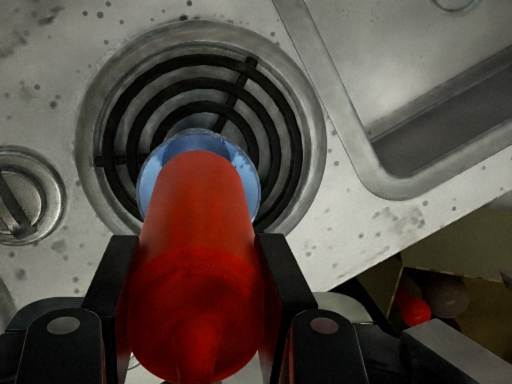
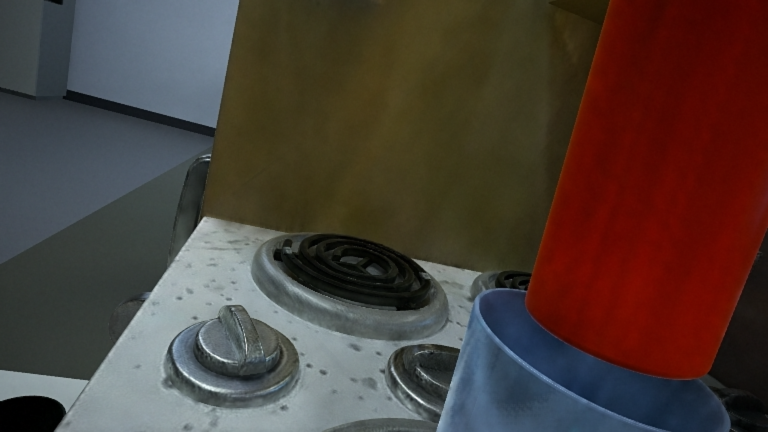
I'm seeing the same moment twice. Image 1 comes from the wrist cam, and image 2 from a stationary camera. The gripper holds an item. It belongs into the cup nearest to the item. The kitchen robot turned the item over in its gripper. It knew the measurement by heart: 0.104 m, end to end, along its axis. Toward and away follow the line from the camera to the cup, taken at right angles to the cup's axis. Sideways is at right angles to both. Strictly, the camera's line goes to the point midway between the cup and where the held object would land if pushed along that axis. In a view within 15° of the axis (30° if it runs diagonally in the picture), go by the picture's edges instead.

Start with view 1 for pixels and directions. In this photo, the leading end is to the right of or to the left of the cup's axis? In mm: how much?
0 mm

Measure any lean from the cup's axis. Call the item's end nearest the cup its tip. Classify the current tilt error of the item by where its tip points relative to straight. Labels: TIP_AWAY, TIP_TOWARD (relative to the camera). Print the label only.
TIP_TOWARD

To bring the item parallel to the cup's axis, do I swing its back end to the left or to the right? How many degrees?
1° right

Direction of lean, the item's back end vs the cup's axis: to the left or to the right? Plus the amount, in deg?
1° left

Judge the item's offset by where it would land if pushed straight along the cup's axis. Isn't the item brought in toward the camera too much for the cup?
Yes

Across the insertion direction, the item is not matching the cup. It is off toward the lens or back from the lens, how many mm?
Toward the lens, 2 mm.

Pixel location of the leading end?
[199, 191]

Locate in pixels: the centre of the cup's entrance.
[199, 193]

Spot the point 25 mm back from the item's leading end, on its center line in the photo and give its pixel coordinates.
[198, 217]

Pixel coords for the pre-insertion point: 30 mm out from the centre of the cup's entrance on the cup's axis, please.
[200, 217]

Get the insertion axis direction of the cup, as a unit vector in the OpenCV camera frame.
[-0.12, -0.26, 0.96]

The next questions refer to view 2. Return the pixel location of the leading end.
[607, 333]

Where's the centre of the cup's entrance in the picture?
[588, 347]

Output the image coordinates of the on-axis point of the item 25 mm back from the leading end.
[647, 213]

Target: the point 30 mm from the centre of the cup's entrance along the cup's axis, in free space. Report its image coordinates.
[651, 208]

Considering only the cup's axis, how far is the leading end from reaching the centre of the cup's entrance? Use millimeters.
4 mm

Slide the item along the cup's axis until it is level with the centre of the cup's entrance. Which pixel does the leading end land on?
[599, 351]

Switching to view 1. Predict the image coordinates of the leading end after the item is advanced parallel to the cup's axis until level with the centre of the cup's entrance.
[199, 188]

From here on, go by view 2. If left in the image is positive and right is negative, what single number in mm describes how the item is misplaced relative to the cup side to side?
-2 mm

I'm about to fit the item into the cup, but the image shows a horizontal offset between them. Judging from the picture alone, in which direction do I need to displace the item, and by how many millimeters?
Left, 2 mm.
